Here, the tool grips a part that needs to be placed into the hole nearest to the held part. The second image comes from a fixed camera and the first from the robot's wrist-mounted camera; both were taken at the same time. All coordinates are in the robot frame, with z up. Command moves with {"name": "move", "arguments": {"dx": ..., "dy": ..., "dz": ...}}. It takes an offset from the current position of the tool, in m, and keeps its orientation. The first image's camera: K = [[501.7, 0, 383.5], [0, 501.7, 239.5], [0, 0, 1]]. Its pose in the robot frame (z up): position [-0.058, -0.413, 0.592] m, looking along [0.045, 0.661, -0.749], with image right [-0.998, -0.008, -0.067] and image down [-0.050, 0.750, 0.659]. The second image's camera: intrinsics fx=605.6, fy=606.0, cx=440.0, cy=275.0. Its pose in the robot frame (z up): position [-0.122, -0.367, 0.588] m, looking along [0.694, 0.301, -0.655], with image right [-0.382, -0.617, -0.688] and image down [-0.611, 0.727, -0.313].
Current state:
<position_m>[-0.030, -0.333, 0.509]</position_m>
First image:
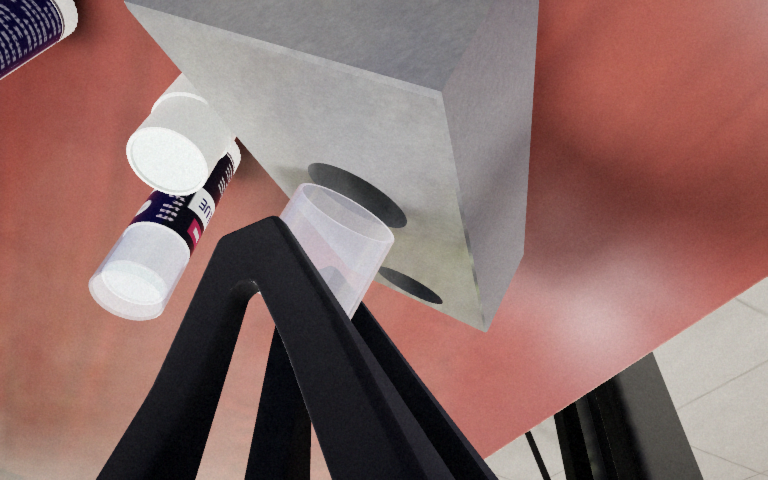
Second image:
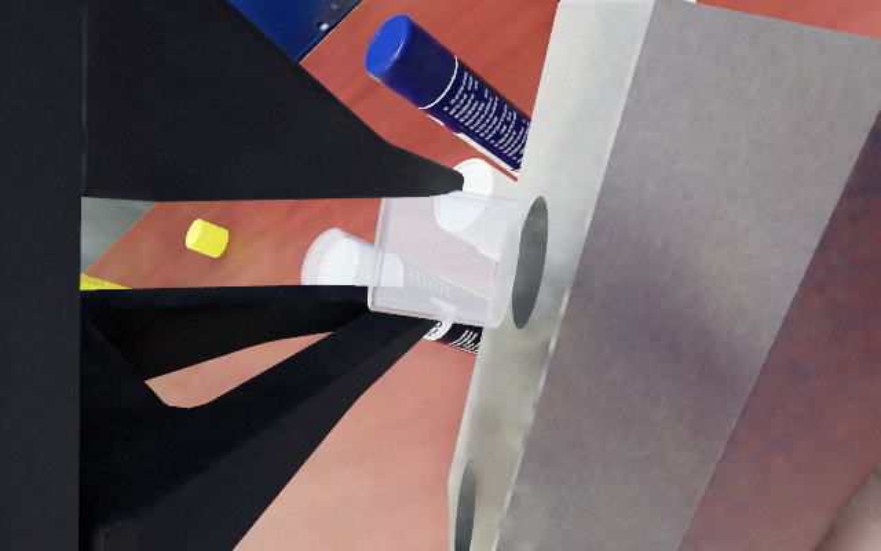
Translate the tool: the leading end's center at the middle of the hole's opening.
{"name": "move", "arguments": {"dx": -0.002, "dy": -0.003, "dz": -0.002}}
